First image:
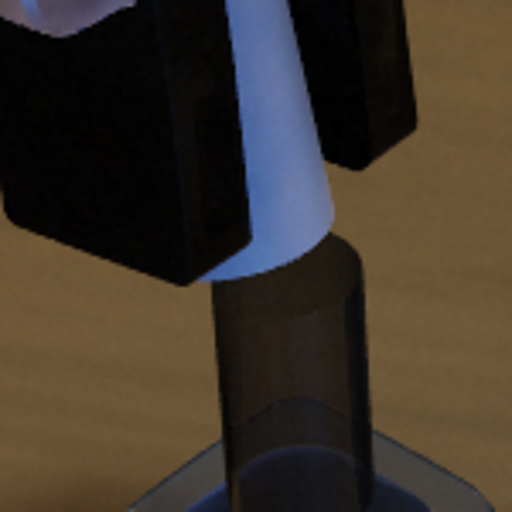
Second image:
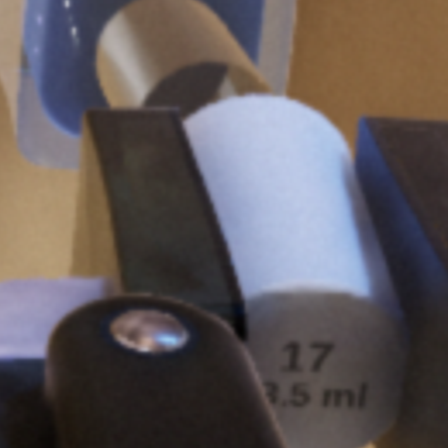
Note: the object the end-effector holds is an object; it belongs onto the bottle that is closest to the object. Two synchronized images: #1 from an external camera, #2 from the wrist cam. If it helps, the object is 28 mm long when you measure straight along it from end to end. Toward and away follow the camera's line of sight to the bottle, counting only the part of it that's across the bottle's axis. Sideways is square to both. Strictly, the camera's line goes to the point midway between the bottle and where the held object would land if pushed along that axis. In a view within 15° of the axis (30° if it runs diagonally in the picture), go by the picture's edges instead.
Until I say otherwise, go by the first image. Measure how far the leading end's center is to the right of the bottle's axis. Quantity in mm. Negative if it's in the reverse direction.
-4.0
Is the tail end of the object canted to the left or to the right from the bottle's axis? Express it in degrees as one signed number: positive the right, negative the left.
-8
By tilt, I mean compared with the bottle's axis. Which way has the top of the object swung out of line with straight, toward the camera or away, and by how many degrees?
Away from the camera, 10°
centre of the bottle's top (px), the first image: x=286, y=270
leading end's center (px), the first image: x=236, y=232
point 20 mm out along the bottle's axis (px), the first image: x=273, y=82
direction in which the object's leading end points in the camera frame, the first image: [0.21, 0.86, 0.46]
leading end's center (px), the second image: x=250, y=183
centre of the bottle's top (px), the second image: x=209, y=134
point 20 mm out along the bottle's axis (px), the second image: x=255, y=212
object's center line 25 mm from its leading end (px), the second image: x=298, y=359
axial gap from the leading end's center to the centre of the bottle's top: 4.6 mm
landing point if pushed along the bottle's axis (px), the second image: x=240, y=166
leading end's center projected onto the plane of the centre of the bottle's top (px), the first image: x=239, y=275
